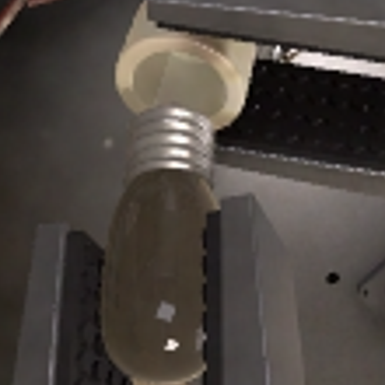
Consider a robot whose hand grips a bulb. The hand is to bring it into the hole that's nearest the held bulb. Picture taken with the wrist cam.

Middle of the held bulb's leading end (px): (172, 107)
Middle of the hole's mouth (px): (178, 89)
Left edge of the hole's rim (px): (132, 75)
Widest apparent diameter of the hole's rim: 95 px
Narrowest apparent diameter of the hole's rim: 67 px
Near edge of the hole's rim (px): (189, 55)
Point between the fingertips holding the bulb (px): (167, 261)
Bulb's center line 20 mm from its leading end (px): (167, 215)
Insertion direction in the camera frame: [0.24, -0.60, 0.76]
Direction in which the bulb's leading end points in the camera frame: [0.05, -0.71, 0.70]
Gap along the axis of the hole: 2 mm
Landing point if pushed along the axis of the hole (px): (175, 97)

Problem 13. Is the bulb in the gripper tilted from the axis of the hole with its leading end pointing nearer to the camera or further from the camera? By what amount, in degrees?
5° nearer

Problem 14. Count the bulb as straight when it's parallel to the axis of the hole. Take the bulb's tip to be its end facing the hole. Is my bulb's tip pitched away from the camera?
No.

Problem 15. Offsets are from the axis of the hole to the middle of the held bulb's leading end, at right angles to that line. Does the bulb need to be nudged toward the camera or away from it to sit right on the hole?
Toward it

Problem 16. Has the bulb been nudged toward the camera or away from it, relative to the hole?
Away from it
